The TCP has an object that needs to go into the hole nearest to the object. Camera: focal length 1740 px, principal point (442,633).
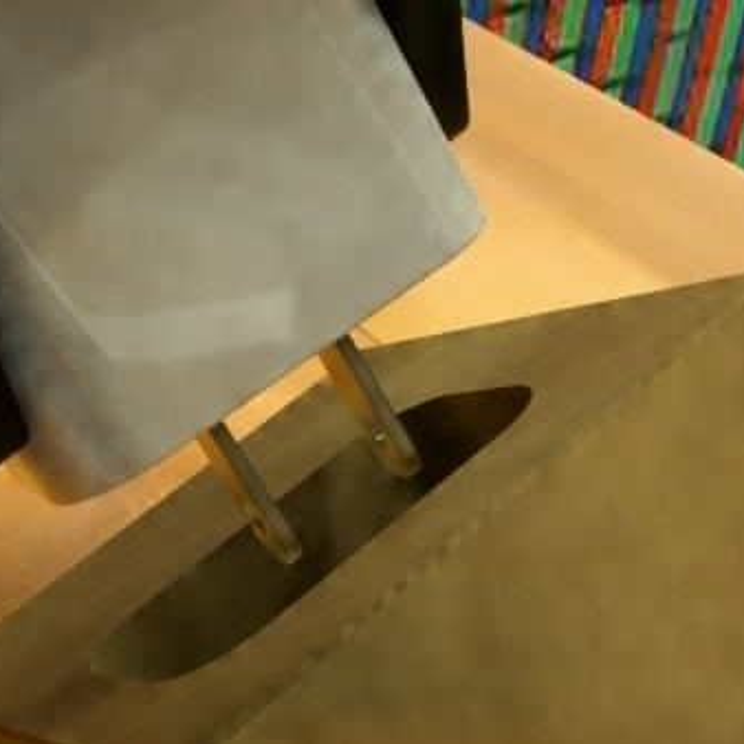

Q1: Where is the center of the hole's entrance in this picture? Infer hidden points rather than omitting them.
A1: (309,526)

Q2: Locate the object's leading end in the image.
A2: (349,514)

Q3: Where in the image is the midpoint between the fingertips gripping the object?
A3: (160,267)

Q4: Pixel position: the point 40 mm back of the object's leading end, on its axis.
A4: (87,84)

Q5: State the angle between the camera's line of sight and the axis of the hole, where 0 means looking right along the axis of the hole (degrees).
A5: 75 degrees

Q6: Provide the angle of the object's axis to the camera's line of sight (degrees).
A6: 71 degrees

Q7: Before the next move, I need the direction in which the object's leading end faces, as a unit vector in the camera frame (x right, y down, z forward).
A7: [0.47, 0.79, 0.40]

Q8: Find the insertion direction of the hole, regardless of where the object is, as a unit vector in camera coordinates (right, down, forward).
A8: [0.50, 0.79, 0.34]

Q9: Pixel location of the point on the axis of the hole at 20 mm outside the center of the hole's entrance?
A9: (184,331)

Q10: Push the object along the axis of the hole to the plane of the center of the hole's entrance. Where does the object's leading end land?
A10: (351,518)

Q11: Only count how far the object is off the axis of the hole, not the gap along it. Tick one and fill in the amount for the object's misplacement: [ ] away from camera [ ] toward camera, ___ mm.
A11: Toward camera, 5.3 mm

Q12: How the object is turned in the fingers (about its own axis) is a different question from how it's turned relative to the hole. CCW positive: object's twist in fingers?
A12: -9°

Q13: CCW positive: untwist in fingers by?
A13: +9°

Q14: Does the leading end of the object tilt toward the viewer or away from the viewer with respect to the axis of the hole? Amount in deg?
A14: away, 3 degrees

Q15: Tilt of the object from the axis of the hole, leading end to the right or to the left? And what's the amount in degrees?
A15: left, 1 degree

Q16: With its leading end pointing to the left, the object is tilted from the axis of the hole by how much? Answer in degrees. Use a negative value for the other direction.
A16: 1

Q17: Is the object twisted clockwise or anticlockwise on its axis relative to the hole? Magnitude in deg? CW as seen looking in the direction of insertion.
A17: clockwise, 9 degrees

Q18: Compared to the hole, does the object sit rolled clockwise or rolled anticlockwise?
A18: clockwise
